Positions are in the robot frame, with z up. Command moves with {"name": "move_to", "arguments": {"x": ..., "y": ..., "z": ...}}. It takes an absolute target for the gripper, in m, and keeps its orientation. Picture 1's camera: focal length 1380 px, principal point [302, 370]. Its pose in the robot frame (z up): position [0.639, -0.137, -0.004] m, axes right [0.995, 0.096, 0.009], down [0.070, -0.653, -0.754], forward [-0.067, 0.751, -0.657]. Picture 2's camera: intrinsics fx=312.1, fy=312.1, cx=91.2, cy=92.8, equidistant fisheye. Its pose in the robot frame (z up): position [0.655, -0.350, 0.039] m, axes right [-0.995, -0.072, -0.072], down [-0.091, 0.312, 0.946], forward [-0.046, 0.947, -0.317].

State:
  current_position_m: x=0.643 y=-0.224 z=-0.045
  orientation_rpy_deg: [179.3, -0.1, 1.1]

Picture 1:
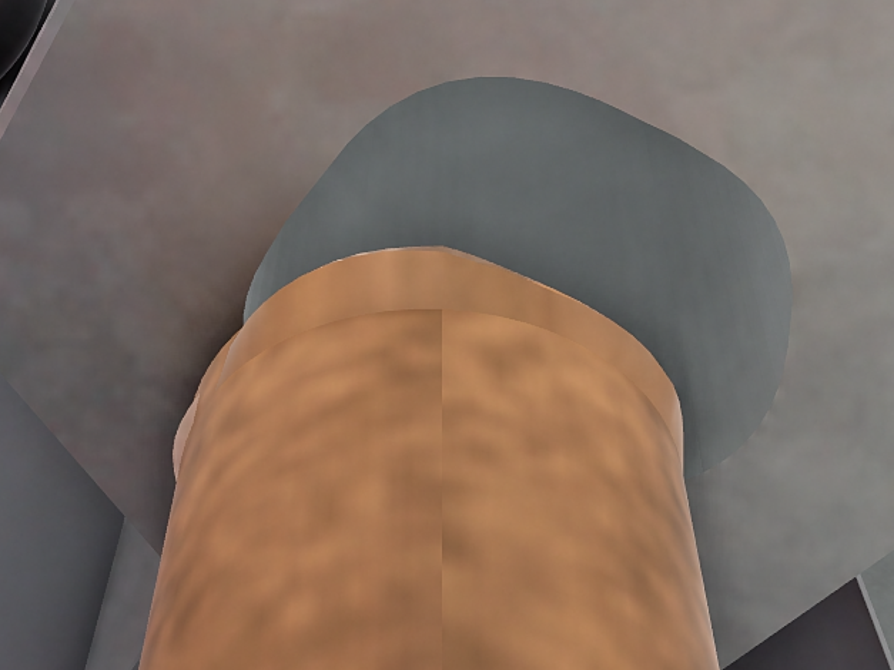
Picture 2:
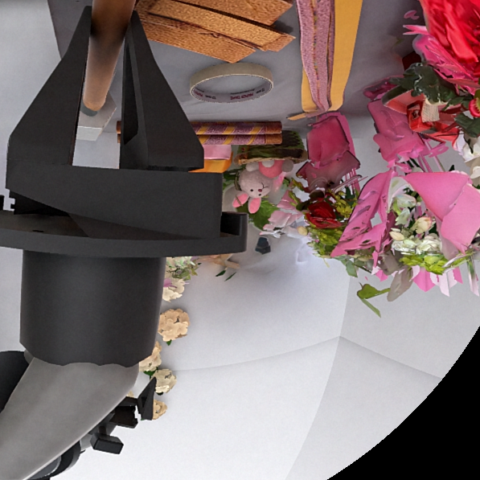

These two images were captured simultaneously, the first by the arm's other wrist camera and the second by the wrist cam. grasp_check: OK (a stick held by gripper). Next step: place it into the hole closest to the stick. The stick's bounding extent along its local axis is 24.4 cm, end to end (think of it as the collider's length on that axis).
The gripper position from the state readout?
x=0.643 y=-0.224 z=-0.045
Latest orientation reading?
[179.3, -0.1, 1.1]
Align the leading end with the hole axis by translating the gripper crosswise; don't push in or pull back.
{"name": "move_to", "arguments": {"x": 0.646, "y": -0.224, "z": -0.041}}
